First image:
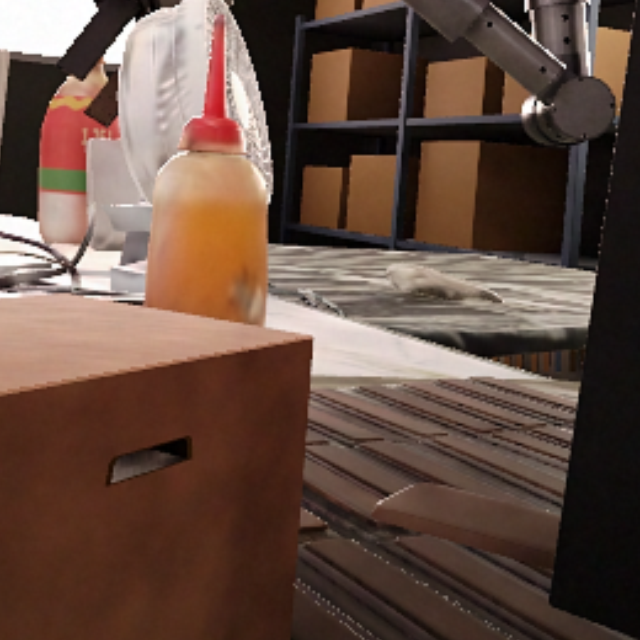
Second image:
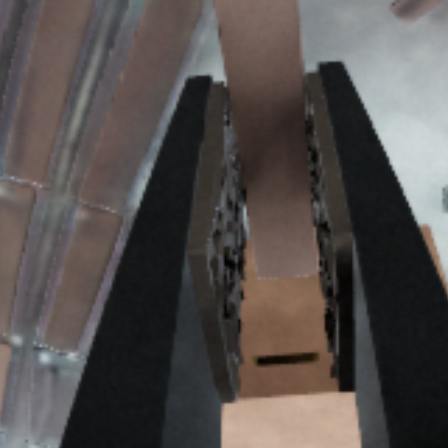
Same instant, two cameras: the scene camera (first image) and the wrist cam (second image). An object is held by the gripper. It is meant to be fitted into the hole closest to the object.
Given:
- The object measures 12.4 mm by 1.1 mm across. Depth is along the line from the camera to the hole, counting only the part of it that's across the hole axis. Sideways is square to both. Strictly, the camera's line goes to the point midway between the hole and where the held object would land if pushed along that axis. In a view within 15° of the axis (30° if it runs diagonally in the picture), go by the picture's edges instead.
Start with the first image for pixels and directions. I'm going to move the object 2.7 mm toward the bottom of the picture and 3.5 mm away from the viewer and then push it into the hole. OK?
Yes. It's already straight, so go ahead.
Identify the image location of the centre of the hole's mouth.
(152,459)
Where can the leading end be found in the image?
(392,495)
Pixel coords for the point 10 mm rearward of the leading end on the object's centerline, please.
(496,523)
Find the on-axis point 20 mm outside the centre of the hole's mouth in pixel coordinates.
(306,501)
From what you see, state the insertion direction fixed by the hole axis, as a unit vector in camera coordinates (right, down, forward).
[-0.82, -0.07, 0.56]
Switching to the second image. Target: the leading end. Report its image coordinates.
(287,277)
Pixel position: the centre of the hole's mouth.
(286,359)
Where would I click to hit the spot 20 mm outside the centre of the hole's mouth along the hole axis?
(279,301)
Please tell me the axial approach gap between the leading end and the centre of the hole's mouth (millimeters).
30.3
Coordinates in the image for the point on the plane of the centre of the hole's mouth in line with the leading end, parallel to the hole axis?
(297,371)
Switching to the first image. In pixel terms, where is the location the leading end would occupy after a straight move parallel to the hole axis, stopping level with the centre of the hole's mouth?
(140,430)
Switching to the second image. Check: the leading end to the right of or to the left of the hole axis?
Right
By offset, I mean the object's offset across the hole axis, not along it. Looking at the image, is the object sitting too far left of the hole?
No
